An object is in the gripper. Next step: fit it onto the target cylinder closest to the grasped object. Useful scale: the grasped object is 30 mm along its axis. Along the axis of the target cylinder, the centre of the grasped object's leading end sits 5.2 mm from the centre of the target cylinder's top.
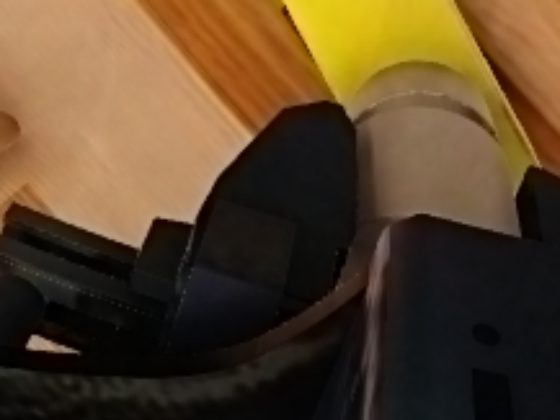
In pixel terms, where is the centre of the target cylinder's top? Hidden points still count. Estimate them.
(419, 175)
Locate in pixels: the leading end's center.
(418, 185)
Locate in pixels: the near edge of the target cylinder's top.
(416, 90)
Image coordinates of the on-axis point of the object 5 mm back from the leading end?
(418, 202)
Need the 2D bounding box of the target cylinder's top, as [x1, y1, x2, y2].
[331, 91, 507, 255]
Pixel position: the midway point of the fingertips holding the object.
(420, 198)
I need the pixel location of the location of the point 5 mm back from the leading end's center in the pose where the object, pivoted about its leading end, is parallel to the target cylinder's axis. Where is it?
(418, 195)
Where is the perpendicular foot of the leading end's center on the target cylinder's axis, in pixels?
(419, 184)
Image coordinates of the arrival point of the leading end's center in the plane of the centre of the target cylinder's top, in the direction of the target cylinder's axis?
(418, 175)
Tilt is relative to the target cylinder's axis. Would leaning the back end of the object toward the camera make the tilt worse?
No
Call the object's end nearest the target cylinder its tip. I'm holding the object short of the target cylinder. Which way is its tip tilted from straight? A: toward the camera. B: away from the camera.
A
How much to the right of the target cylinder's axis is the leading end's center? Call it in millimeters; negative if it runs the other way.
-0.2
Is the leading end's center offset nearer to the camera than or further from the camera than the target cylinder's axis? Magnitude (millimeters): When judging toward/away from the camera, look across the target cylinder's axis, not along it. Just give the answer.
0.1 mm further
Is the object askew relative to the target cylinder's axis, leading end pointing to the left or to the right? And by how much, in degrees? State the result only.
1 deg right
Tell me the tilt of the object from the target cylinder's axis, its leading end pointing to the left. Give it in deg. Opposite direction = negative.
-1
